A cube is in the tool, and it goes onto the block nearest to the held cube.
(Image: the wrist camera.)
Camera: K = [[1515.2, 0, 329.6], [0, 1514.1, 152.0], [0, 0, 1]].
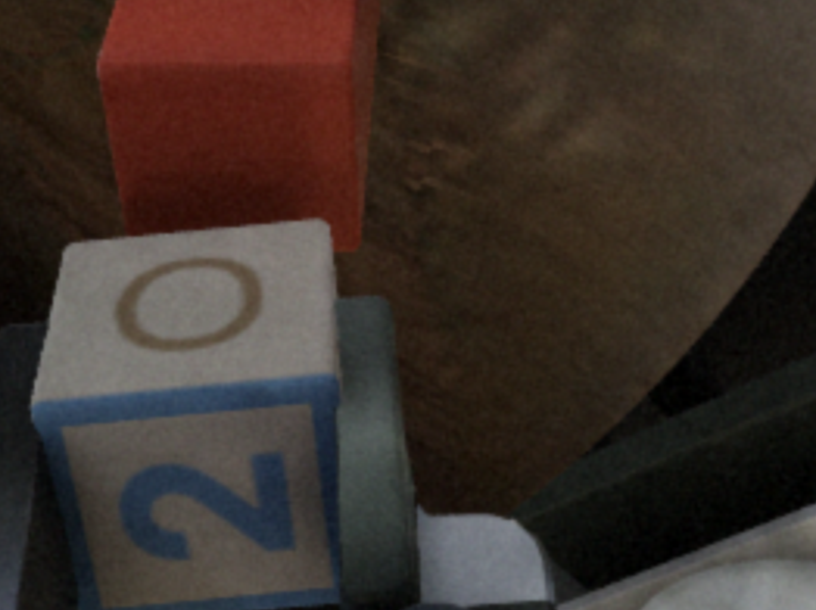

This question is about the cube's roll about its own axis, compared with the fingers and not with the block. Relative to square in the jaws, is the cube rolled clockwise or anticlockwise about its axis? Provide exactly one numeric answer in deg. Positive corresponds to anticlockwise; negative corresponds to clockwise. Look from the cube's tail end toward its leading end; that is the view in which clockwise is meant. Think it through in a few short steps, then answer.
Across its leading end, its midline runs from (85, 347) to (340, 322)
Square in the fingers, that would run from (85, 345) to (340, 324)
So it's rolled about 1° anticlockwise
=> 1

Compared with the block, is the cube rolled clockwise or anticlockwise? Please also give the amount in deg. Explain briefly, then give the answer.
Across its leading end, its midline runs from (85, 347) to (340, 322)
Matched to the block, that would run from (84, 341) to (340, 327)
So it's rolled about 3° anticlockwise
=> 3° anticlockwise

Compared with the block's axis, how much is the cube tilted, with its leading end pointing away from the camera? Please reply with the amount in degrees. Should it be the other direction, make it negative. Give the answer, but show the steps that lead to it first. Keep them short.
If it were straight, the cube would be seen about 47° from end-on
It's seen about 36° from end-on
Its tail end leans 47 - 36 = 11° nearer to the camera, so its leading end points further from the camera
=> 11

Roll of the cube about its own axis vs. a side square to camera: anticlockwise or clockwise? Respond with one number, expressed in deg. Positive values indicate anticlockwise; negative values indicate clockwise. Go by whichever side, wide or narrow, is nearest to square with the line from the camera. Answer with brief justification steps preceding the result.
Across its leading end, its midline runs from (85, 347) to (340, 322)
Square to the camera, that would run from (83, 328) to (340, 340)
So it's rolled about 10° anticlockwise
=> 10

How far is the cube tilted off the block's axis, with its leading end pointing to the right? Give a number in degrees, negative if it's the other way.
-4

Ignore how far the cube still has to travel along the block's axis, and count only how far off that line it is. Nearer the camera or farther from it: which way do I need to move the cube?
Nearer the camera.

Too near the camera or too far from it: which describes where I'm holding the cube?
Too far from it.
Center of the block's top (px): (232, 163)
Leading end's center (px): (213, 334)
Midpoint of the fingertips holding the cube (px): (206, 365)
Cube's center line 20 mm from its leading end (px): (207, 443)
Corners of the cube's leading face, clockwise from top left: (63, 239), (328, 213), (351, 422), (106, 446)
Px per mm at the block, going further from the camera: 6.4
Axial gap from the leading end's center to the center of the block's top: 13.0 mm
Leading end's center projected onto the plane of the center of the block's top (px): (226, 259)
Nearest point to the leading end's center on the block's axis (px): (218, 236)
